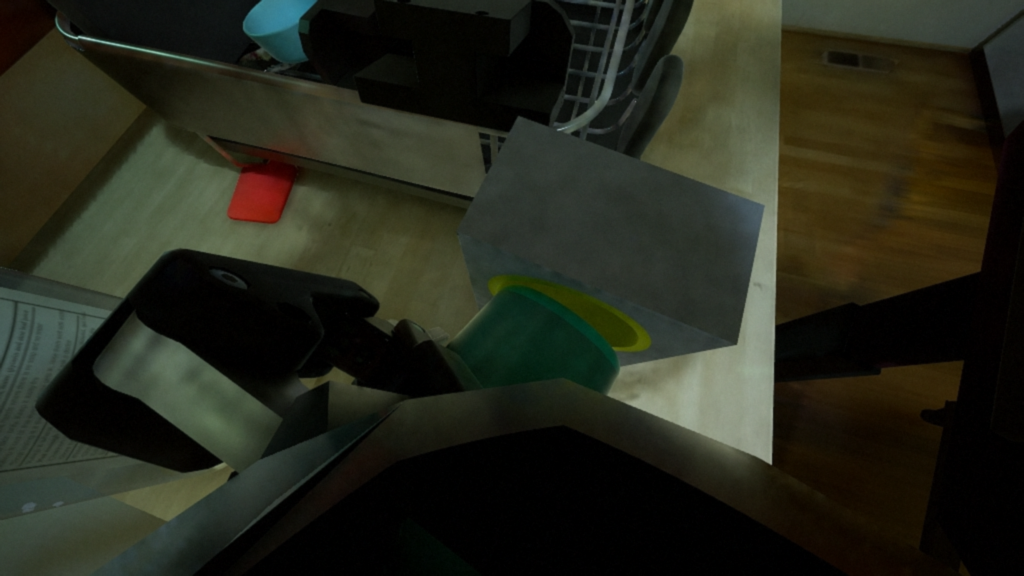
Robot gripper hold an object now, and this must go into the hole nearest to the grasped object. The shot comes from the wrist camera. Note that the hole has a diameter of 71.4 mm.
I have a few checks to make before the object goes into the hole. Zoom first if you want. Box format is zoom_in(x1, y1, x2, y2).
zoom_in(390, 150, 720, 480)
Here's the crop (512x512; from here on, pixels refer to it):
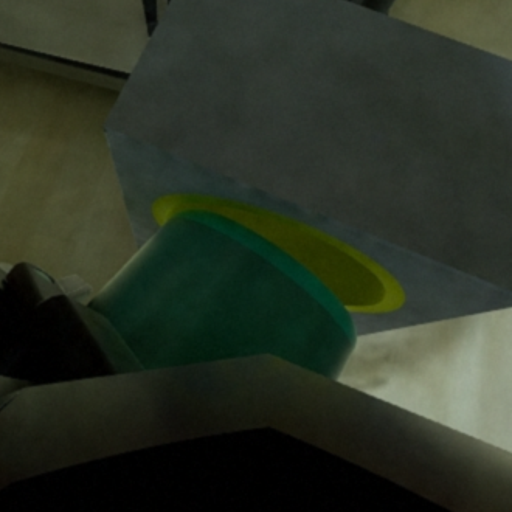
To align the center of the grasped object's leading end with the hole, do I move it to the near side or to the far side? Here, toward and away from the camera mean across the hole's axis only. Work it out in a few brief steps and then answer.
Leading end at (262, 276), hole at (269, 259)
Gap along the axis ≈ 7.6 mm
Pushed straight in, it lands at (270, 253)
Its miss has a component of 6.3 px to the near side
Scale that way ≈ 0.89 px/mm
Offset = 6.3 / 0.89 = 7.1 mm
Final answer: far side
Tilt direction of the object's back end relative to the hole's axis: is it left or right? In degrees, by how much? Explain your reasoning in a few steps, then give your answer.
Leading end at (262, 276)
20 mm back along its center line: (222, 330)
If it were straight, that would be at (237, 339)
The difference has a component of 17.1 px left
At about 3.51 px/mm, that's 17.1 / 3.51 = 4.9 mm
Its back end leans asin(4.9 / 20) = 14° that way, so its leading end points right
Final answer: left, 14 deg
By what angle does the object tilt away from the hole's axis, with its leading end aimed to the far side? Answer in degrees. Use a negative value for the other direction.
2
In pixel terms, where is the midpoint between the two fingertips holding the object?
(173, 379)
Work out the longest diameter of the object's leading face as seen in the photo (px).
219 px
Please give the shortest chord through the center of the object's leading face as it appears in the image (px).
58 px
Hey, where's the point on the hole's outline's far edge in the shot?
(260, 282)
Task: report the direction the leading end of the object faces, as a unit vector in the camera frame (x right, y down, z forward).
[0.60, -0.75, 0.27]
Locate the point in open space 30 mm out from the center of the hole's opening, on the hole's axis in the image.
(234, 349)
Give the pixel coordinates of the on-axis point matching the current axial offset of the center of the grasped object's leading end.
(260, 281)
